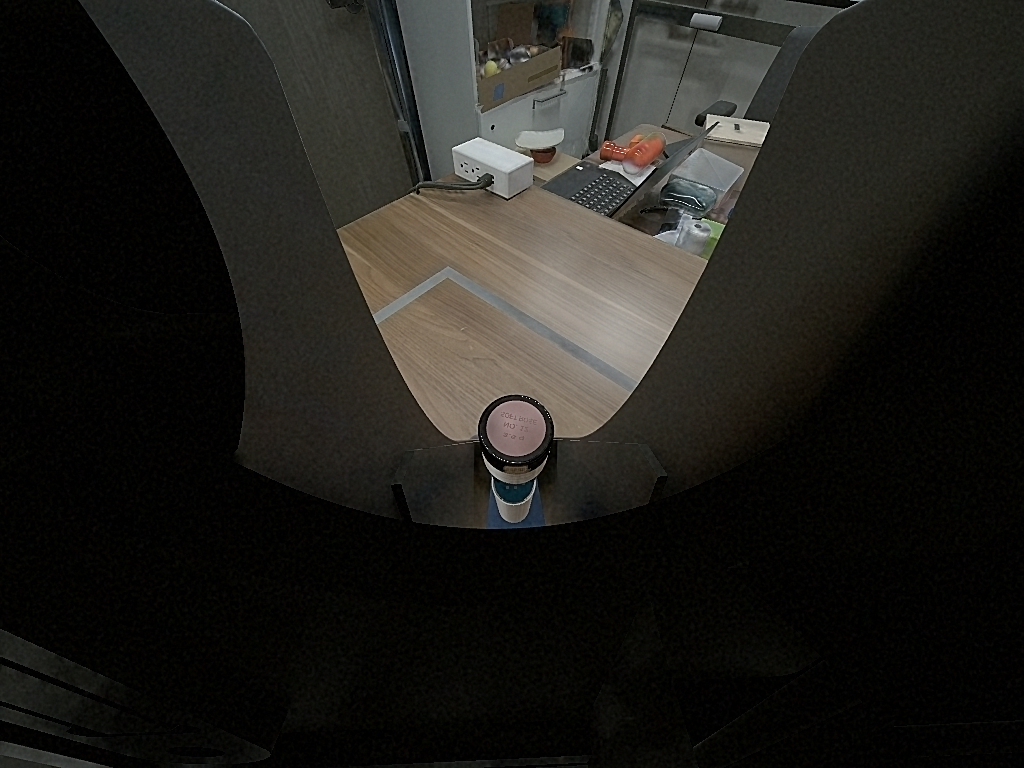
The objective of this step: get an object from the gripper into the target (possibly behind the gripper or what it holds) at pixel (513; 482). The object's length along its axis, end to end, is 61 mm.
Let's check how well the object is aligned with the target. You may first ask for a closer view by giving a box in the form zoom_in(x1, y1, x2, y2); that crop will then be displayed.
zoom_in(450, 410, 560, 520)
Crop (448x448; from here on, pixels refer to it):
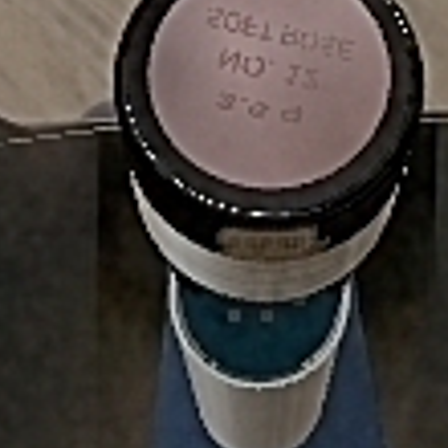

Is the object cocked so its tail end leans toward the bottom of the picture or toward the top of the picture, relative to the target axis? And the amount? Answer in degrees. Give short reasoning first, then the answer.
Leading end at (259,295)
50 mm back along its center line: (266,129)
If it were straight, that would be at (259,108)
The difference has a component of 20.7 px toward the bottom of the picture
At about 14.23 px/mm, that's 20.7 / 14.23 = 1.5 mm
Its tail end leans asin(1.5 / 50) = 2° that way, so its leading end points toward the top of the picture
So: 2° down

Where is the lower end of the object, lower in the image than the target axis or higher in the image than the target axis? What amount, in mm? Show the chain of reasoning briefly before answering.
Leading end at (259,295), target at (259,293)
Gap along the axis ≈ 5.9 mm
Pushed straight in, it lands at (259,308)
Its miss has a component of 15.6 px toward the bottom of the picture
Scale that way ≈ 9.71 px/mm
Offset = 15.6 / 9.71 = 1.6 mm
So: 1.6 mm lower
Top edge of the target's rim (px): (259,209)
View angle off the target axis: 14°
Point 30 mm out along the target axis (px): (259,205)
